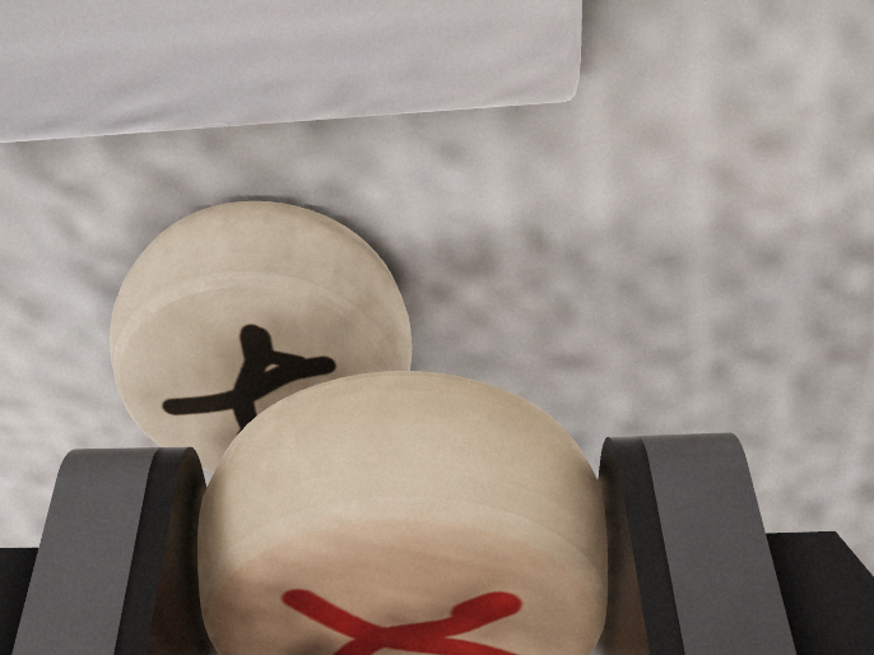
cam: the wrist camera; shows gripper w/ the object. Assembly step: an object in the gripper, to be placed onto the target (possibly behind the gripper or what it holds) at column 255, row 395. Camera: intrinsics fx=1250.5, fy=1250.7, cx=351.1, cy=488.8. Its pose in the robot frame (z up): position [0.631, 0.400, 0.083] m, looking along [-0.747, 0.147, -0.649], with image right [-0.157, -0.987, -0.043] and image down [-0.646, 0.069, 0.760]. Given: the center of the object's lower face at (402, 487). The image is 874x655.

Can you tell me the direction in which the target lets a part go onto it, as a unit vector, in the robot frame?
[0.00, 0.00, -1.00]
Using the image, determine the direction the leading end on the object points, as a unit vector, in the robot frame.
[0.05, 0.01, -1.00]
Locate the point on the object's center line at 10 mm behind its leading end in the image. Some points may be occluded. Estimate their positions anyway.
(402, 621)
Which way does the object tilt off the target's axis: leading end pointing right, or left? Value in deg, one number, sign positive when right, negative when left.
-1
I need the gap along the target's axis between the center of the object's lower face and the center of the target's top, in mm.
20
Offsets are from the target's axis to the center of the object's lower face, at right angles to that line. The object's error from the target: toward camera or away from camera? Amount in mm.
Toward camera, 13 mm.
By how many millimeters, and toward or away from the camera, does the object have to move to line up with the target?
13 mm away from the camera.
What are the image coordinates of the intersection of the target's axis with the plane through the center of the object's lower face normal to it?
(229, 595)
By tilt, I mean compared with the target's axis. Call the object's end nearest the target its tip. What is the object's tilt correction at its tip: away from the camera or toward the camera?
The tip needs 2° away from the camera.
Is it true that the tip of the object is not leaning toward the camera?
No
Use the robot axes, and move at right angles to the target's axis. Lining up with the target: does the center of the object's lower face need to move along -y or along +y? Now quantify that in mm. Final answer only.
14 mm +y
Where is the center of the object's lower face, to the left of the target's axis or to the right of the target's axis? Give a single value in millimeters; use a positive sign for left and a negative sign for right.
-11
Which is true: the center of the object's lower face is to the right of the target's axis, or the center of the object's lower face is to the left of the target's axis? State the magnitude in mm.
11 mm right
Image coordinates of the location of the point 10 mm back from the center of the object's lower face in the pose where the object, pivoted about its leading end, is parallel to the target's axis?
(399, 617)
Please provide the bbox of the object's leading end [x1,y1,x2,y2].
[215, 358, 592, 590]
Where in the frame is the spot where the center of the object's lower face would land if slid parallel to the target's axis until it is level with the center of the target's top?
(407, 280)
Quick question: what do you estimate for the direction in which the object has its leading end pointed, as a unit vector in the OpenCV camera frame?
[0.03, -0.79, 0.62]
